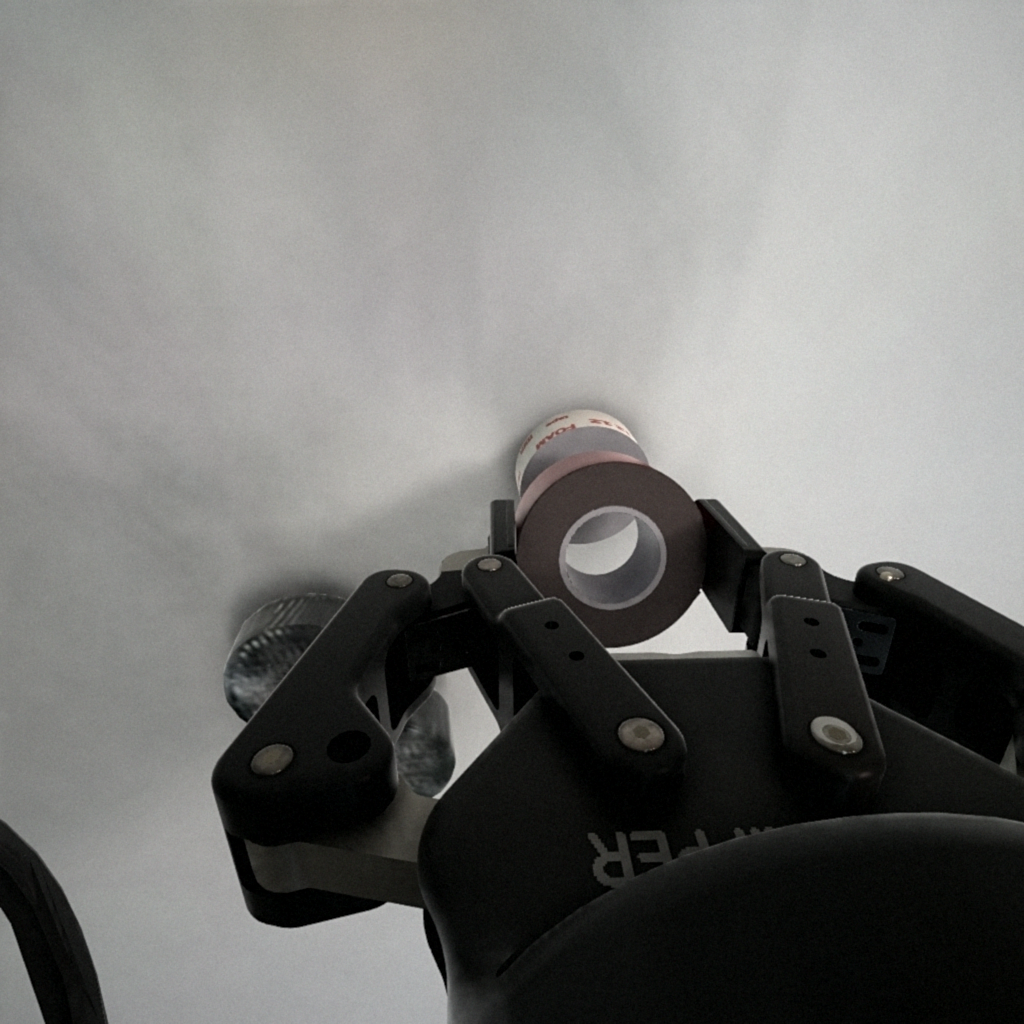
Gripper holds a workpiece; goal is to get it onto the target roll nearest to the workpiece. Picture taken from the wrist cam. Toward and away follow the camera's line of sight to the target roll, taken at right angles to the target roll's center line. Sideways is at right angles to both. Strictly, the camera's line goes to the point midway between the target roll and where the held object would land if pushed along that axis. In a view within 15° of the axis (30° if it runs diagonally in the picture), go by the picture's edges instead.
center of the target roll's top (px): (585,488)
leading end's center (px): (597,535)
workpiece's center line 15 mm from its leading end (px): (606,548)
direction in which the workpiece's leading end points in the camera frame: [-0.03, -0.21, 0.98]
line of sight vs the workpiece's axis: 17.5 deg
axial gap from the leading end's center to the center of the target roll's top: 25 mm
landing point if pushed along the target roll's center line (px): (581,497)
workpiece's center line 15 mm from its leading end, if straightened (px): (609,562)
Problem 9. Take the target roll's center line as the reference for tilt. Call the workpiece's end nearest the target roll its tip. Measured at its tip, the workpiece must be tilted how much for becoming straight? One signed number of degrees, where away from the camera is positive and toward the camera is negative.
-17.5°
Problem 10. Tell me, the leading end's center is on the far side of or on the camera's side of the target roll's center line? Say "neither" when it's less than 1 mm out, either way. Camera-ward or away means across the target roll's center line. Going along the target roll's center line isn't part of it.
far side
